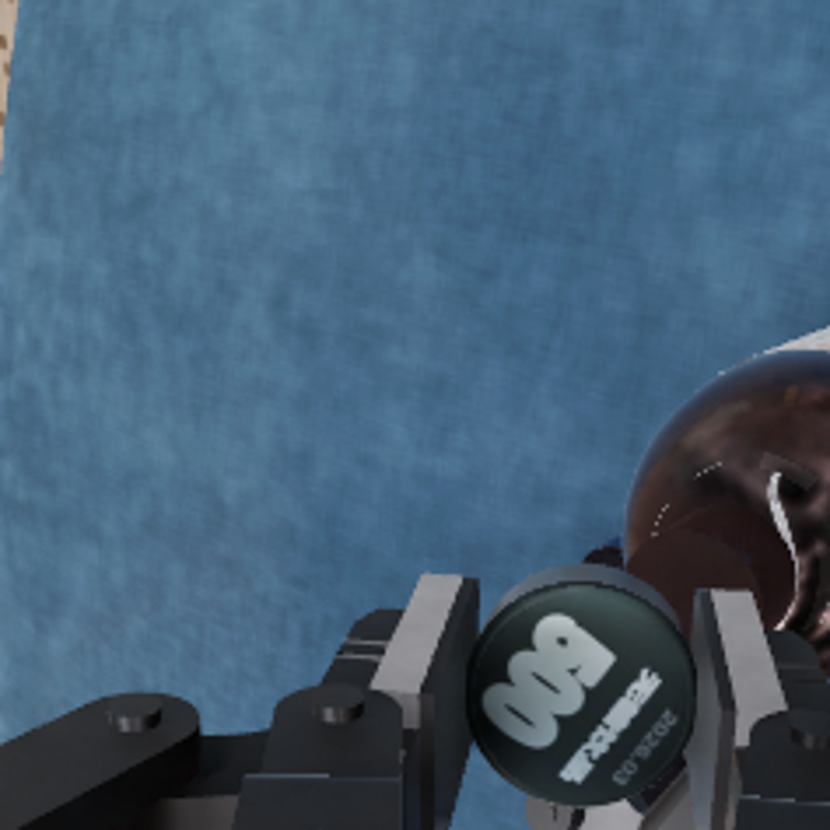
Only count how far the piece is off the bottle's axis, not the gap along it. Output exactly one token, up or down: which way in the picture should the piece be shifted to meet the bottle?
down
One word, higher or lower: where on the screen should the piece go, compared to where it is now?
lower
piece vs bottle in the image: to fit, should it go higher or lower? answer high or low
low
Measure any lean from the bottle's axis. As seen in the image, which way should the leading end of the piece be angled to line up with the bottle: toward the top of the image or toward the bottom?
top
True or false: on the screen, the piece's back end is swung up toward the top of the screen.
True
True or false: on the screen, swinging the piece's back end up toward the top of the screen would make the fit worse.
True
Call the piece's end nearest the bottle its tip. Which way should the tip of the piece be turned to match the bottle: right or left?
Right
